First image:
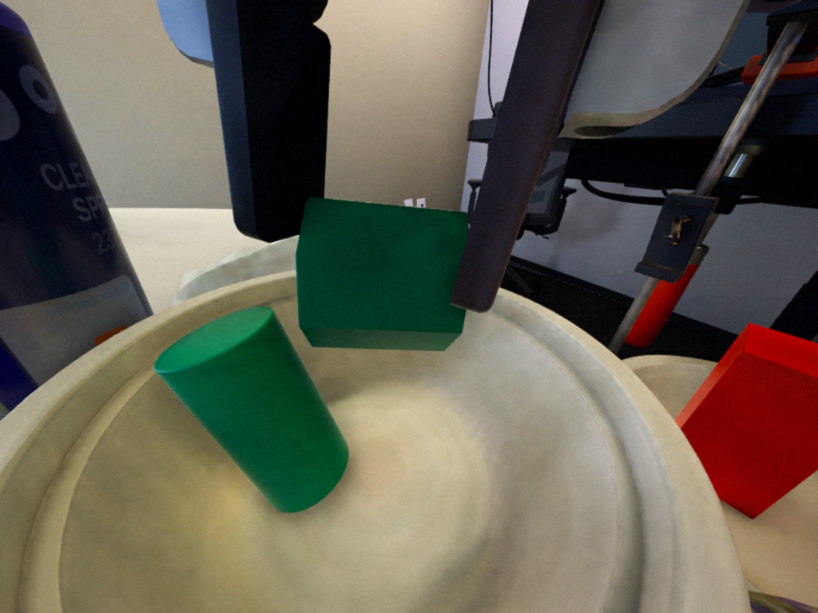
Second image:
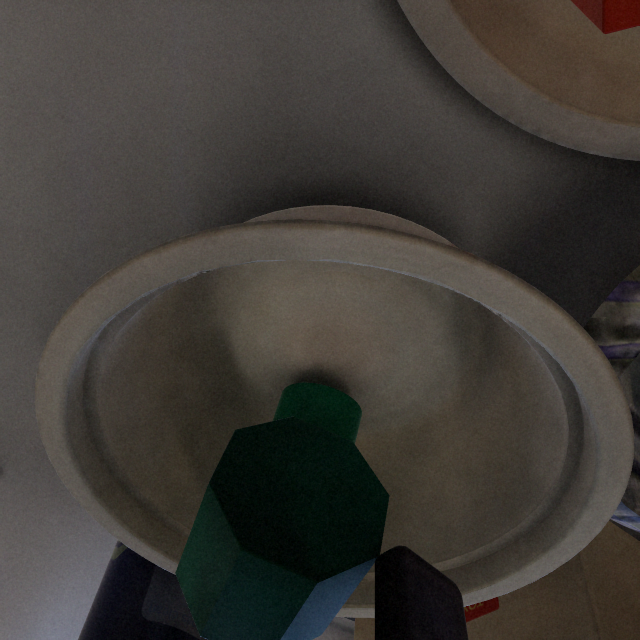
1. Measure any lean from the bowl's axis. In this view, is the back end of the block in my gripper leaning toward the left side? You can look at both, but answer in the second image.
Yes
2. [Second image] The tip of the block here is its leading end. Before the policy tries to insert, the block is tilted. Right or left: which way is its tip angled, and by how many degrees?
Right, 7 degrees
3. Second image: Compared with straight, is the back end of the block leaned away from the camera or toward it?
Toward the camera
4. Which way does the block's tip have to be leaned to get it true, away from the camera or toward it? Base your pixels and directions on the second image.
Toward
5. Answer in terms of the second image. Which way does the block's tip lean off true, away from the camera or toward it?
Away
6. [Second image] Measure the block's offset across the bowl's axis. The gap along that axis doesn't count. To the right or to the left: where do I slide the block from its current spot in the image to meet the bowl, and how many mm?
To the right, 5.7 mm
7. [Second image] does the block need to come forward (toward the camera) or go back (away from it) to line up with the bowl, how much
back, 3.8 mm
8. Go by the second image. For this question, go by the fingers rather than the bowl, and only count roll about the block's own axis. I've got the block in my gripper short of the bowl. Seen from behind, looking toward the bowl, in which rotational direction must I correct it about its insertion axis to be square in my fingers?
Clockwise
